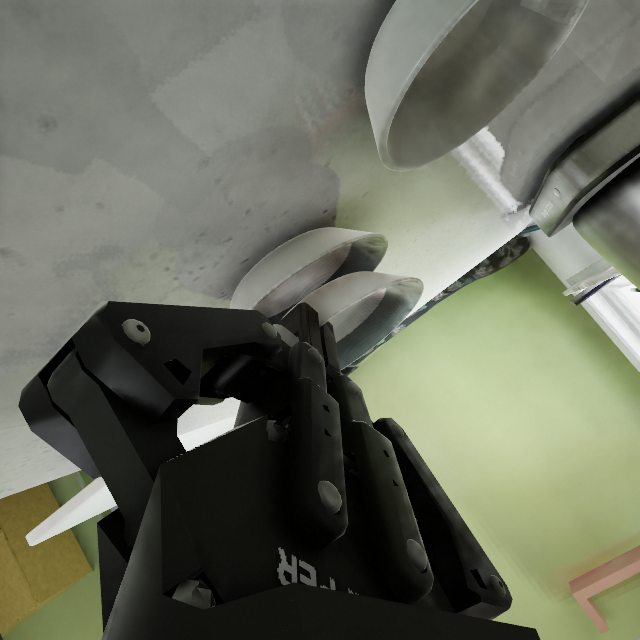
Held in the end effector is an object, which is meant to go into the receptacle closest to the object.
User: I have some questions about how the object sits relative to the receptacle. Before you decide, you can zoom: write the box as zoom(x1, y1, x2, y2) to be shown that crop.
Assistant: zoom(200, 160, 490, 450)
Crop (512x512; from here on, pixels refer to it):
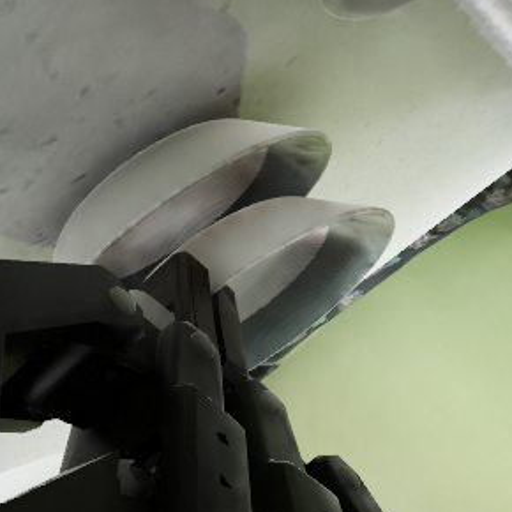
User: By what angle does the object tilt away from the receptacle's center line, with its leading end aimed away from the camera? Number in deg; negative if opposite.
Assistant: 6
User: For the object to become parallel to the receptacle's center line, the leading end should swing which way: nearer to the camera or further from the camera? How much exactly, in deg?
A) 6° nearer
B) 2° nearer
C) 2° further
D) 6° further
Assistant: A
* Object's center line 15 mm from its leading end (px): [243, 310]
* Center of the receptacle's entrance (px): [192, 247]
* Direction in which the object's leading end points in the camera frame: [-0.55, -0.78, 0.30]
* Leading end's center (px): [211, 265]
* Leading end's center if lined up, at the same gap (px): [205, 265]
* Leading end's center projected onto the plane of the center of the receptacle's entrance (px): [198, 247]
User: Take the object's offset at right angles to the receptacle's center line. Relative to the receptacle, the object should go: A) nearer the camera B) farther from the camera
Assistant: A
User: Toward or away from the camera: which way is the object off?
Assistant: Away from the camera
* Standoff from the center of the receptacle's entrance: 6 mm
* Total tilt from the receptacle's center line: 6°
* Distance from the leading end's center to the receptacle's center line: 4 mm
